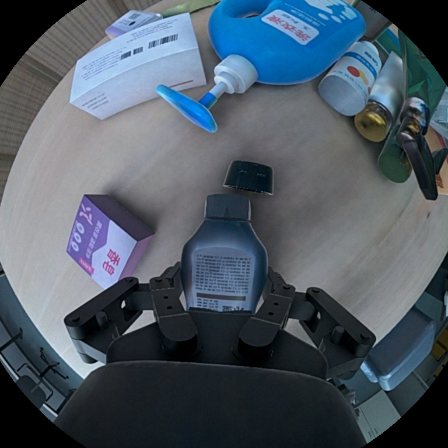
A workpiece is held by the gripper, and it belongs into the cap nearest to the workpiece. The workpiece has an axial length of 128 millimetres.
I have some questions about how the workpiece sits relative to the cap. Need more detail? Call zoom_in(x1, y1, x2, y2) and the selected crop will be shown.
zoom_in(140, 160, 360, 380)
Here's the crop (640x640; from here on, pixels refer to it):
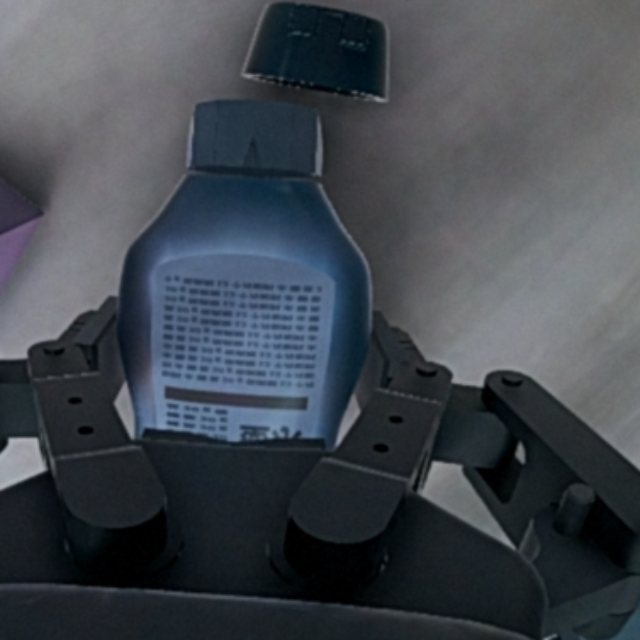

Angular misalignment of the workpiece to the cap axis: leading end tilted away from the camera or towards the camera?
Away

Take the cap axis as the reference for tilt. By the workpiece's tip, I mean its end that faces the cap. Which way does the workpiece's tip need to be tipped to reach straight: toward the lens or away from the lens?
Toward the lens, by 12°.

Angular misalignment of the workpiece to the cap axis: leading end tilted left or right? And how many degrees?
Left, 7 deg

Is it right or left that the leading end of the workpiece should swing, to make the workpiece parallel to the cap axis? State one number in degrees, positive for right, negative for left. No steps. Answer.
+7

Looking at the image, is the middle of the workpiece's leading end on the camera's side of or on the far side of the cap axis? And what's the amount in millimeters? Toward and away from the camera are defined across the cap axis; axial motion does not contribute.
Can't tell exactly from this view: somewhere between 26.0 mm to the camera's side and 3.0 mm to the far side. I'd look again from closer, or from another side.

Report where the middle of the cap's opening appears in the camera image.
(313, 87)

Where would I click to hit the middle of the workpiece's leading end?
(257, 112)

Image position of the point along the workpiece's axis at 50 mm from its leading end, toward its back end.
(244, 301)

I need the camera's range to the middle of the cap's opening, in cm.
14.3 cm

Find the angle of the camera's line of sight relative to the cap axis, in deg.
87 deg

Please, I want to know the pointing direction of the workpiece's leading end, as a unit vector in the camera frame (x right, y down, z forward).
[0.06, -1.00, 0.05]

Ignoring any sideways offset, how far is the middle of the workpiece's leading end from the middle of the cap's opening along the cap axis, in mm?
9.2 mm

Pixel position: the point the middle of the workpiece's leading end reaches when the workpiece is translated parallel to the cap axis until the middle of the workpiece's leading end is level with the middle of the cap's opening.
(262, 78)
